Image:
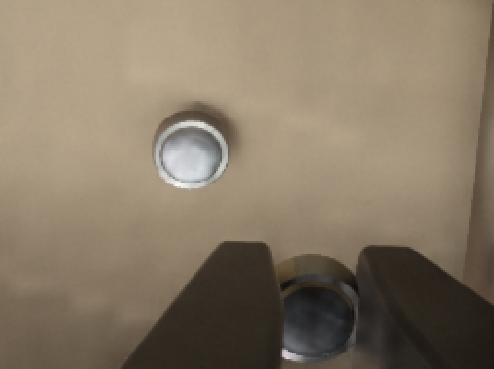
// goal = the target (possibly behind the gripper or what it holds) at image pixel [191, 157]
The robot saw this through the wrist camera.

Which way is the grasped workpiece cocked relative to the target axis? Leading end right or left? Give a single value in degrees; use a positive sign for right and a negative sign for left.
0
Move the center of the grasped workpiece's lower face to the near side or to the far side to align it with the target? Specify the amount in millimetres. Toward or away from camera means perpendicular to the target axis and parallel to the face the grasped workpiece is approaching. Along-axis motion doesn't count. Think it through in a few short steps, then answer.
Leading end at (308, 299), target at (191, 157)
Gap along the axis ≈ 40.0 mm
Pushed straight on, it lands at (271, 114)
Its miss has a component of 33.5 px to the near side
Scale that way ≈ 8.28 px/mm
Offset = 33.5 / 8.28 = 4.0 mm
Answer: Far side, 4.0 mm
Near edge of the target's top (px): (186, 122)
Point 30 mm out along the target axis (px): (197, 294)
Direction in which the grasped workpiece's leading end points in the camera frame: [-0.01, -0.33, 0.94]
